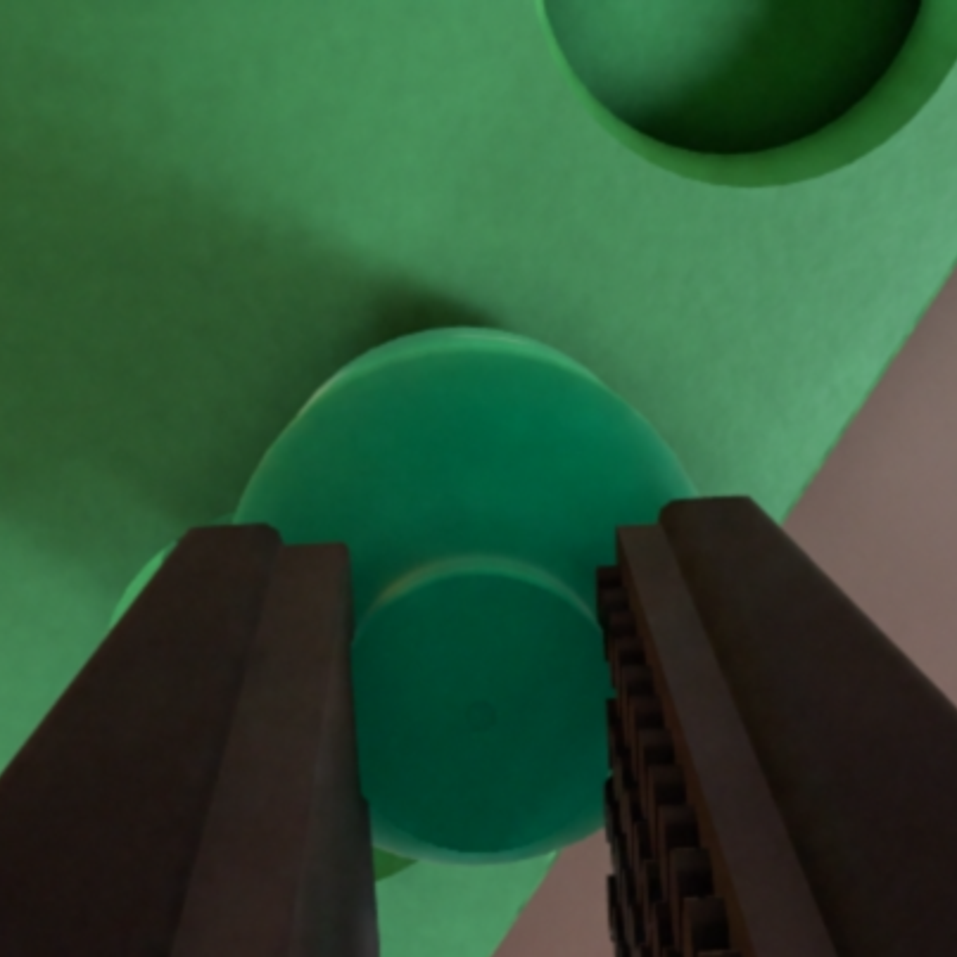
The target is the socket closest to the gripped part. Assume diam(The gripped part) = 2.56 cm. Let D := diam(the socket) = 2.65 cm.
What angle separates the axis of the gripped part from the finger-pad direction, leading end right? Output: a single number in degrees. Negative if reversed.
-0.5
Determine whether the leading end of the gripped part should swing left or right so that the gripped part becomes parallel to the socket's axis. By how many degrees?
2.9° right
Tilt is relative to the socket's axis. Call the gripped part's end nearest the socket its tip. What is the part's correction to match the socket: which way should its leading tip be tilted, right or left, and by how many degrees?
Right, 2.9 degrees
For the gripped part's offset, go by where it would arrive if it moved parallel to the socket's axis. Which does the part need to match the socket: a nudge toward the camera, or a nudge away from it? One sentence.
It needs a nudge away from the camera.
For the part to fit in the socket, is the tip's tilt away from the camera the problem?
Yes
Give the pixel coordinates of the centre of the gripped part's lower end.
(463, 530)
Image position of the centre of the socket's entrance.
(298, 705)
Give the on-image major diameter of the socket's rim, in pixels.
407
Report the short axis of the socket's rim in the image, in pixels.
383
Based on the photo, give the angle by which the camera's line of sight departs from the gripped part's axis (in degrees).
11.2
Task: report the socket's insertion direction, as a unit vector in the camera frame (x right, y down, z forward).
[0.04, -0.39, 0.92]
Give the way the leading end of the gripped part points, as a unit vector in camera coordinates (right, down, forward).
[-0.03, -0.36, 0.93]
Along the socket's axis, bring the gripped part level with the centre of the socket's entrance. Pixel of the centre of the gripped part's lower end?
(471, 493)
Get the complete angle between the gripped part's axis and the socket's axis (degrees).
3.9
